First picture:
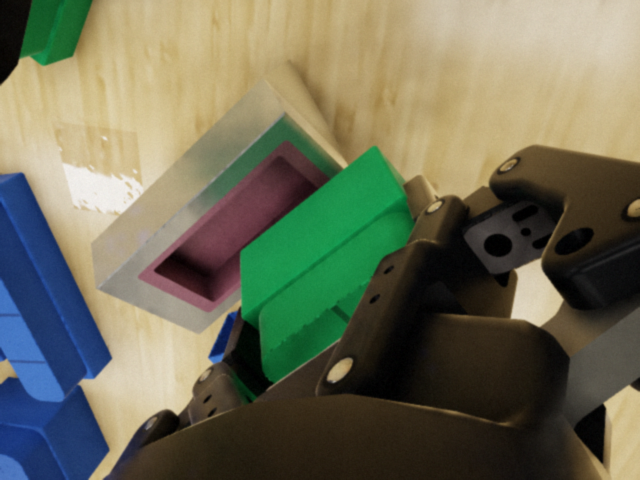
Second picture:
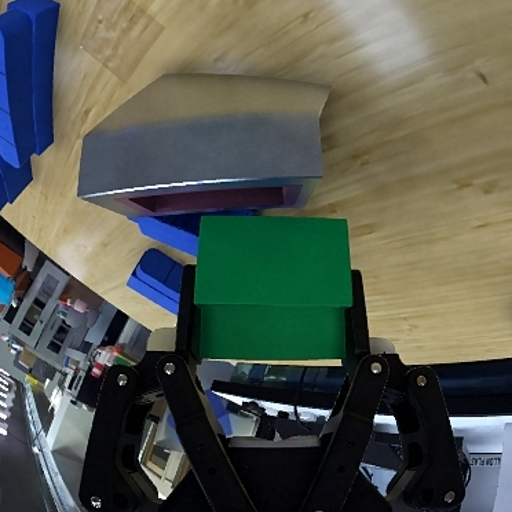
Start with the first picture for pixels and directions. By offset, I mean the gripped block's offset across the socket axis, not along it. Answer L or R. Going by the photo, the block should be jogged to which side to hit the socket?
L
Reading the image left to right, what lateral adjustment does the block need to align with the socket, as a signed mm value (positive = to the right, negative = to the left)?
-30.0 mm
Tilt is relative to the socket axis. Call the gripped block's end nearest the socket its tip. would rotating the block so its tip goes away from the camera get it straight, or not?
no
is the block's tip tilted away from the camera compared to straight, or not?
yes
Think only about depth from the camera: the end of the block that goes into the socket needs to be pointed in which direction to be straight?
Toward the camera
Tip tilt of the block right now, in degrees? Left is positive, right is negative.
-9°
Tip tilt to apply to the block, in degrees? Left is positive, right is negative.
+9°
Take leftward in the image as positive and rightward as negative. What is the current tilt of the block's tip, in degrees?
-9°
